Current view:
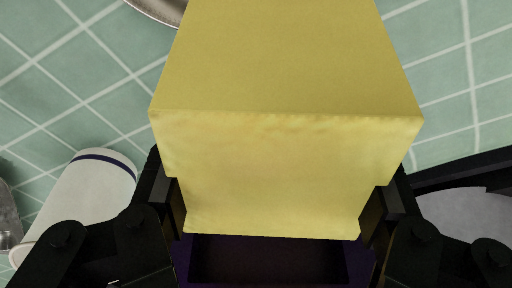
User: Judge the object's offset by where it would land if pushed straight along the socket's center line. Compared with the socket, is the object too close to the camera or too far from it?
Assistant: Too far
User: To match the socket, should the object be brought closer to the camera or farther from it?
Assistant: Closer
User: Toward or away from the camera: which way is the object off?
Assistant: Away from the camera
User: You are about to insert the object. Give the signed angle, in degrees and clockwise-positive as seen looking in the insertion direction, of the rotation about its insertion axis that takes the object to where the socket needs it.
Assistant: -2.0°
